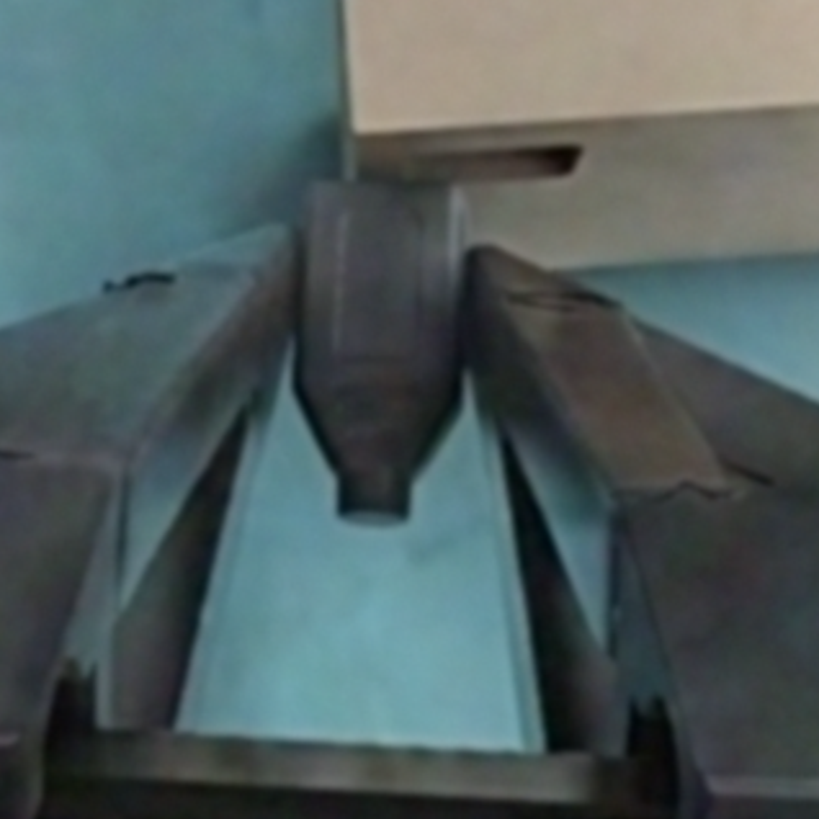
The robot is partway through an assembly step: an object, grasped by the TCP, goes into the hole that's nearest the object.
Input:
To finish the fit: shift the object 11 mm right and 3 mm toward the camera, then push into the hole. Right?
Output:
Not yet. Tilt the object's rear end 6 degrees right and 7 degrees away from the camera, pivoting on its leading end. Turn it 6 degrees clockwise, as seen from its rear end. Then make that move, and guide it straight in.
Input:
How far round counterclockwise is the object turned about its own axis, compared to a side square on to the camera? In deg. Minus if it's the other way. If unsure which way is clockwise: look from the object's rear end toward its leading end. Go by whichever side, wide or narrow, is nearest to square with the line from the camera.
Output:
+6
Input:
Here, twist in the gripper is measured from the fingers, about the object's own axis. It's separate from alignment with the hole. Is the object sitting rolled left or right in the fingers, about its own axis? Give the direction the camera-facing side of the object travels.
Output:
left
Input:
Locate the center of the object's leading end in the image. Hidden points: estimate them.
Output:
[387, 194]
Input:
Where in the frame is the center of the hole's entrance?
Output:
[490, 166]
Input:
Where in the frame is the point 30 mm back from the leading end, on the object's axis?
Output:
[375, 469]
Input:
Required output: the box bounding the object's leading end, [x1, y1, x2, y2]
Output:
[303, 175, 469, 213]
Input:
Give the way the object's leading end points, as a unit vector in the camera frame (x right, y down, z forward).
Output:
[0.05, -0.89, 0.46]
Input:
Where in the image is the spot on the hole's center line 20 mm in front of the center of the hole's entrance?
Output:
[509, 350]
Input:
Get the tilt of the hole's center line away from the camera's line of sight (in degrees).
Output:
73 degrees
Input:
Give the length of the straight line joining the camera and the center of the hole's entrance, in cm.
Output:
16.8 cm
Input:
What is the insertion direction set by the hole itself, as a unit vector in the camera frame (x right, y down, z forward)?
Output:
[-0.07, -0.93, 0.35]
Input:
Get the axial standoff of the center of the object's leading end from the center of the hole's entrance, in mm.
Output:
1 mm
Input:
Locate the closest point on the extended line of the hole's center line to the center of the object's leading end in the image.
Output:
[491, 178]
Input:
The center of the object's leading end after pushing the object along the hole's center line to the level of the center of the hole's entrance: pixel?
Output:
[386, 183]
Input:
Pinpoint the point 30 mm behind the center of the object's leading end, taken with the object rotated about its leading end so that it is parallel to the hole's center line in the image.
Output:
[410, 474]
